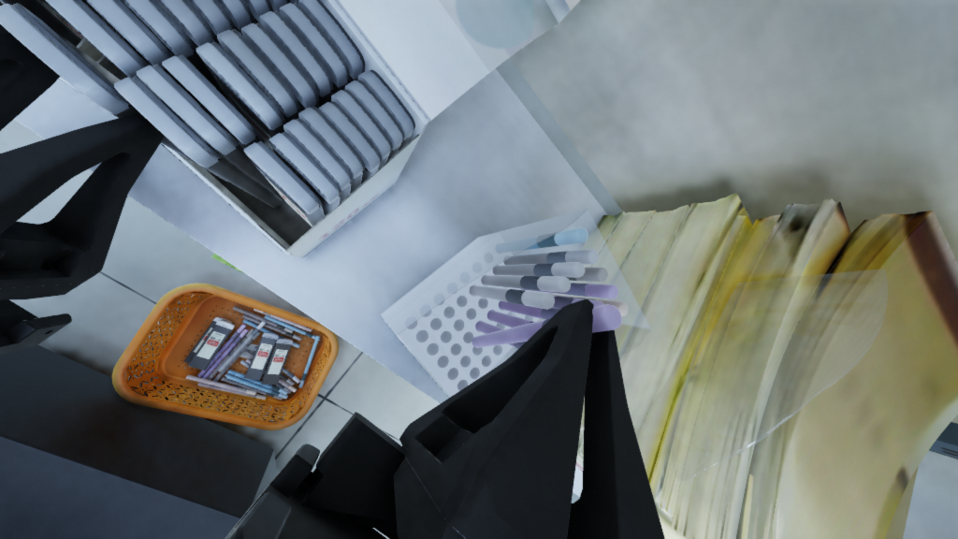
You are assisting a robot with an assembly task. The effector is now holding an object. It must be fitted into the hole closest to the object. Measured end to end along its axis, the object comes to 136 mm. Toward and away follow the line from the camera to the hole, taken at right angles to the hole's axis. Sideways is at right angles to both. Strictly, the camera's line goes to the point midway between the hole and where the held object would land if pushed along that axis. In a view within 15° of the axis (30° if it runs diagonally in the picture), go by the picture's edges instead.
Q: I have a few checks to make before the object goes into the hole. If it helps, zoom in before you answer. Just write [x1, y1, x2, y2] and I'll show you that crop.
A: [420, 290, 520, 390]
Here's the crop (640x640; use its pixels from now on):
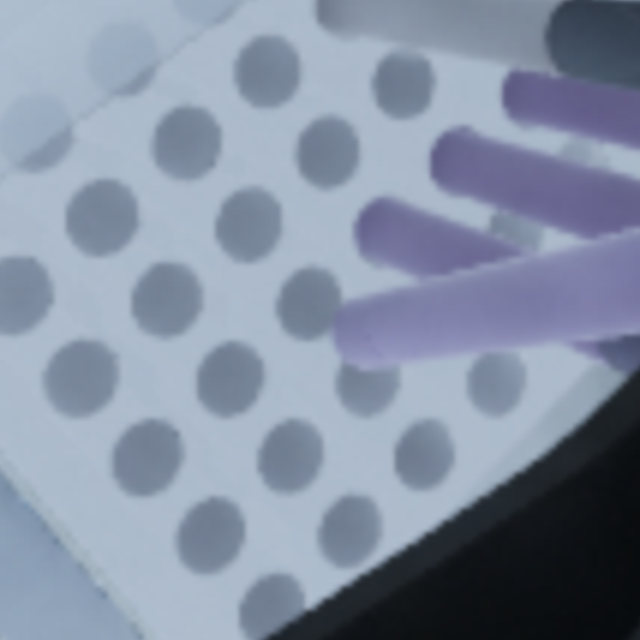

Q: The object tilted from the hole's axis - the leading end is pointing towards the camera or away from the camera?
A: away

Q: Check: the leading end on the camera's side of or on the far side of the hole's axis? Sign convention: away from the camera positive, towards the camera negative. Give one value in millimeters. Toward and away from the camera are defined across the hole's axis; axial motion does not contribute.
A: 0

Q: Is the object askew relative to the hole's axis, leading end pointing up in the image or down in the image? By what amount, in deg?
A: down, 12°
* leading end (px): x=360, y=333
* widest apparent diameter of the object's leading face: 72 px
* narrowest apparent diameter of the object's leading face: 65 px
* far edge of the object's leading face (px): x=391, y=347
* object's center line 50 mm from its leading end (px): x=540, y=299
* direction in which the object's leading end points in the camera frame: [-0.35, 0.30, 0.89]
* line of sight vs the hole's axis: 27°
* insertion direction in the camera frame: [-0.43, 0.01, 0.90]
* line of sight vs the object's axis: 20°
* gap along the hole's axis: 15 mm
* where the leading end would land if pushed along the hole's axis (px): x=312, y=306
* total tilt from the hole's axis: 17°
